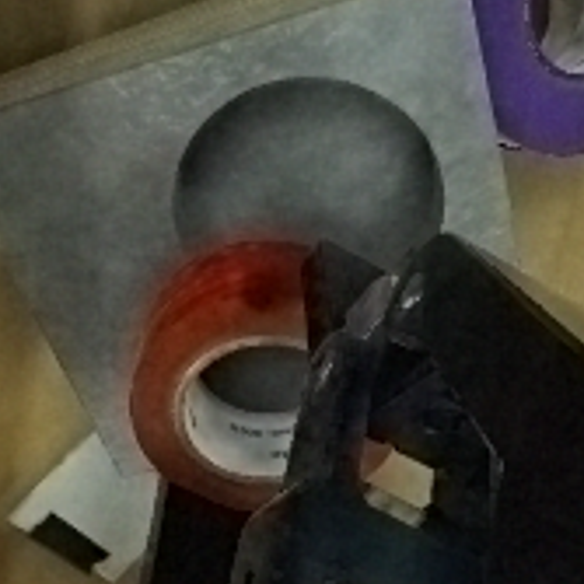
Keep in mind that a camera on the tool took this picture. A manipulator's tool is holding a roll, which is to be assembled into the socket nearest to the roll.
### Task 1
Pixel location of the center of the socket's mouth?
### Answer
(306, 213)
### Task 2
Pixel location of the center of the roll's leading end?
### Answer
(268, 351)
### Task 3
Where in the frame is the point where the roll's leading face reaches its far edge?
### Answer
(270, 448)
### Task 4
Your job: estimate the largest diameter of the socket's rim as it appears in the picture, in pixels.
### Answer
272
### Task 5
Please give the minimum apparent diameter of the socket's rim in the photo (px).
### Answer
249
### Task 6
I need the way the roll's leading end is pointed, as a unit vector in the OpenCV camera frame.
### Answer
[0.00, -0.49, 0.87]
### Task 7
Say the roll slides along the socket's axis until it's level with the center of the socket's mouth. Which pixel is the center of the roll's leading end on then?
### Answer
(268, 337)
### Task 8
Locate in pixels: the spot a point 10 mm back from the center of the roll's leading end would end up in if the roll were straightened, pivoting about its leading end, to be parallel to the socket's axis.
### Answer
(267, 381)
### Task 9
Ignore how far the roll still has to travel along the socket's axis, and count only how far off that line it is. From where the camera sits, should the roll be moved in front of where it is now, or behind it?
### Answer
in front
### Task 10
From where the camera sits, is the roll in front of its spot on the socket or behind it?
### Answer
behind
